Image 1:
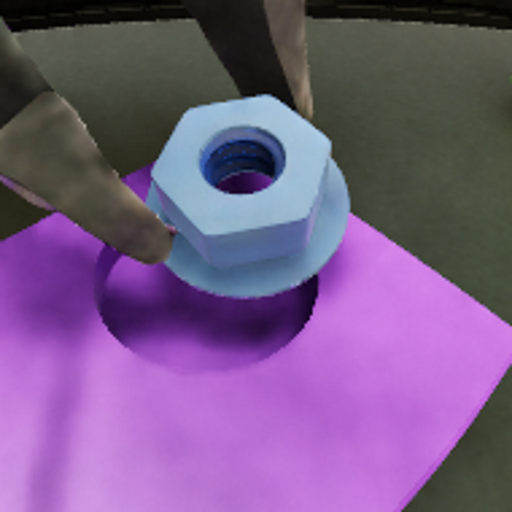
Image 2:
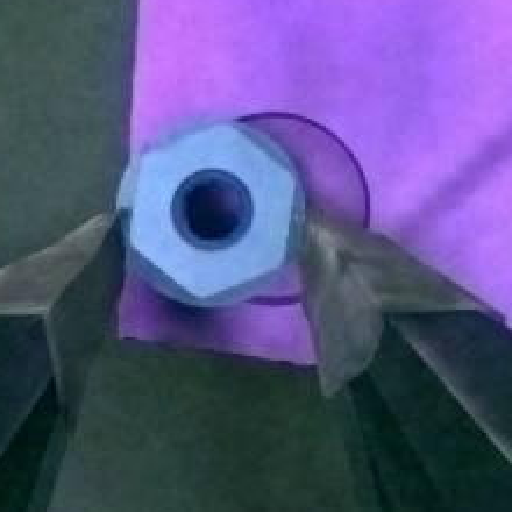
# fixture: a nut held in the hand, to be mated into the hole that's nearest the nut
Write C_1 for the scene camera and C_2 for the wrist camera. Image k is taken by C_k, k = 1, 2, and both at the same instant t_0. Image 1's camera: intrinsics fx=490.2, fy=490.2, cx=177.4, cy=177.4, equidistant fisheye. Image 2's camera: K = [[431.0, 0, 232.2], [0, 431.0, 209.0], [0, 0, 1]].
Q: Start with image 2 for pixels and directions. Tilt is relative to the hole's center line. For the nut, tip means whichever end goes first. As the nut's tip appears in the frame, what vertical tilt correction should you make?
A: Tip tilted up
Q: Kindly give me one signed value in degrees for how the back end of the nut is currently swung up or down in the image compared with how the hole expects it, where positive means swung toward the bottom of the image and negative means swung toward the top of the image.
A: -5°
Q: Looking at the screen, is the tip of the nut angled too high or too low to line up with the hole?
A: Too low
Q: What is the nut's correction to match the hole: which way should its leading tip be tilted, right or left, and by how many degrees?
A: Right, 13 degrees
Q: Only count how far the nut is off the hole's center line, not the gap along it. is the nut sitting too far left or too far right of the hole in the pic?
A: too far left
